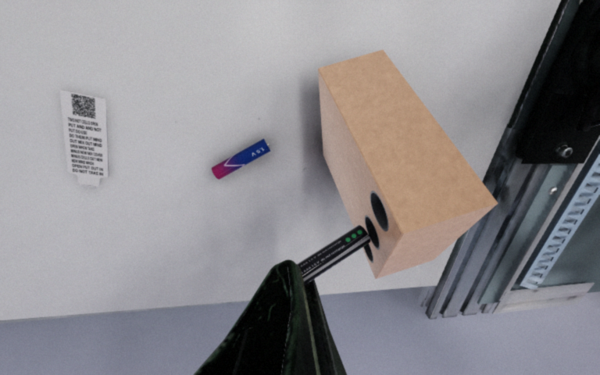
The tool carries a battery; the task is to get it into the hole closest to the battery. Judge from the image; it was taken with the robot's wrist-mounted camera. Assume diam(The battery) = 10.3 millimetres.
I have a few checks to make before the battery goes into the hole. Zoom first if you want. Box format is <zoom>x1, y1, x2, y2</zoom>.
<zoom>270, 170, 400, 300</zoom>
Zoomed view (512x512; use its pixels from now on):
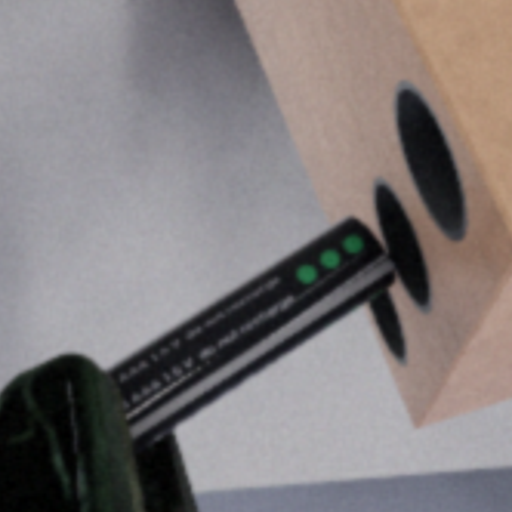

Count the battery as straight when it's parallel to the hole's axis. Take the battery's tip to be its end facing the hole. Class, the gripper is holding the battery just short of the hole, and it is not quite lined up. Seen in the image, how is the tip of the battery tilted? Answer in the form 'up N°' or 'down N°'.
up 14°

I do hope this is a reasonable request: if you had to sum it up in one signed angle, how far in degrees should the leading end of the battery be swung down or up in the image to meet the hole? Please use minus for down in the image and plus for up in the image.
-14°

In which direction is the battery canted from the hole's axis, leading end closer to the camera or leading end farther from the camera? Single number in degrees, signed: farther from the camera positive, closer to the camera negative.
+5

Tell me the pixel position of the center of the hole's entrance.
(401, 244)

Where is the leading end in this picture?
(373, 247)

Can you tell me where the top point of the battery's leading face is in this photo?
(350, 213)

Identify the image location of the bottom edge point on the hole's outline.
(423, 306)

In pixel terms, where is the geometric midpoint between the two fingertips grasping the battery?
(17, 445)

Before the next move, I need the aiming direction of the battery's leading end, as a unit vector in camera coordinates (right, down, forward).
[0.85, -0.49, 0.18]

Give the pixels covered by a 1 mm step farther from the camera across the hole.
1.9

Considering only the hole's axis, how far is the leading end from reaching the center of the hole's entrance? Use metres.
0.0035 m

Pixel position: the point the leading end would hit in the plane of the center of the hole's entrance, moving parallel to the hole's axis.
(399, 239)
